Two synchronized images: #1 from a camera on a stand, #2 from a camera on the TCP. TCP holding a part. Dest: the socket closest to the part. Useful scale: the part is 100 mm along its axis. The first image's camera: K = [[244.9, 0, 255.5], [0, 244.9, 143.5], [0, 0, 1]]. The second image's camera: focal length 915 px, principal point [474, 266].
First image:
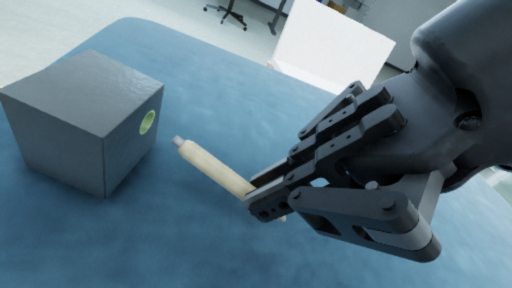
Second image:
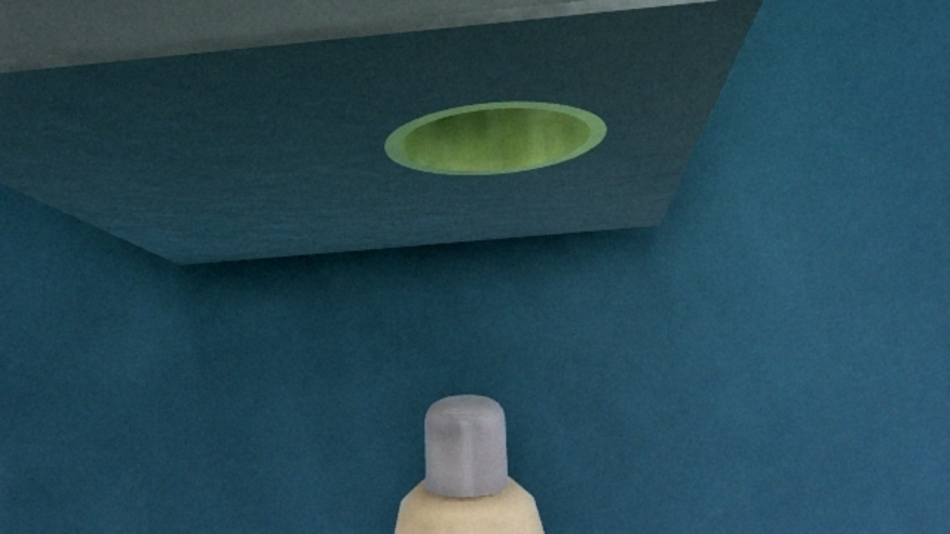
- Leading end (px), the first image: [173, 138]
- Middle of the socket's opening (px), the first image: [147, 122]
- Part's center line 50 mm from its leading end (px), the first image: [232, 181]
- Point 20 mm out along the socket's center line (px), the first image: [175, 135]
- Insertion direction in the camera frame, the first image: [-0.90, -0.43, -0.09]
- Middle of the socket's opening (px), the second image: [495, 142]
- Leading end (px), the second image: [464, 399]
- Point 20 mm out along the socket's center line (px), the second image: [512, 389]
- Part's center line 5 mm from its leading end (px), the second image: [466, 463]
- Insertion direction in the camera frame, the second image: [-0.06, -0.98, 0.19]
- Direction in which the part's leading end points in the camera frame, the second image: [-0.03, -1.00, -0.06]
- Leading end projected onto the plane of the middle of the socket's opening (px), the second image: [448, 145]
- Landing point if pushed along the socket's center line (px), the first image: [144, 124]

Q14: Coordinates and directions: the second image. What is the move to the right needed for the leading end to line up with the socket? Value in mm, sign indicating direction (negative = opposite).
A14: 3.8

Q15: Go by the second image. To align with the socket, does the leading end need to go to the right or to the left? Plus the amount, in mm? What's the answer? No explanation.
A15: Right, 3.8 mm

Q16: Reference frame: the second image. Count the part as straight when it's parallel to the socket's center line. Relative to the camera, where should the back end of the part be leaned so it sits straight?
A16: Toward the camera

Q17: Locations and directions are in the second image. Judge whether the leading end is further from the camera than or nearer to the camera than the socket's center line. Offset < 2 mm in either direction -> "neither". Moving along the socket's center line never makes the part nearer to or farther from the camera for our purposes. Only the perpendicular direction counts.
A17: neither

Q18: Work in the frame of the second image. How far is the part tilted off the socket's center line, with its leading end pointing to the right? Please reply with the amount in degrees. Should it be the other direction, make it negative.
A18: 2

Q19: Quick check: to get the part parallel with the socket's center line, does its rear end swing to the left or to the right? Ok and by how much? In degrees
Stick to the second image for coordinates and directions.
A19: Right, 2°

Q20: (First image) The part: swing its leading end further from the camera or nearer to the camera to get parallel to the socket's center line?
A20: Further
